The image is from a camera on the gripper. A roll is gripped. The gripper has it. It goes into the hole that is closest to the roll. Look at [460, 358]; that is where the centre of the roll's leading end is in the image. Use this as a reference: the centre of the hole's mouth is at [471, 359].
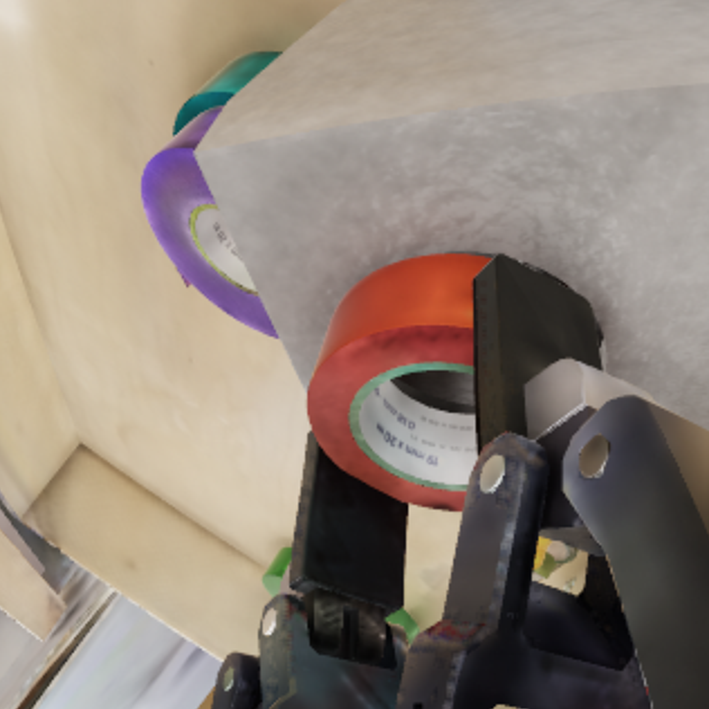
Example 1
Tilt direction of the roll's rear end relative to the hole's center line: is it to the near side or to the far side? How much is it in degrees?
0 deg
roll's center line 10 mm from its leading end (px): [454, 396]
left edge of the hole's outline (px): [337, 337]
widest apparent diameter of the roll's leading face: 267 px
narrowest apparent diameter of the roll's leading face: 190 px
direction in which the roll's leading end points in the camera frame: [0.12, -0.73, 0.67]
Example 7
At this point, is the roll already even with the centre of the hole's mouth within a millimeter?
yes
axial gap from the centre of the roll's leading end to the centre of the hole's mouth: 0.9 mm
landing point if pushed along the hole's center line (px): [460, 354]
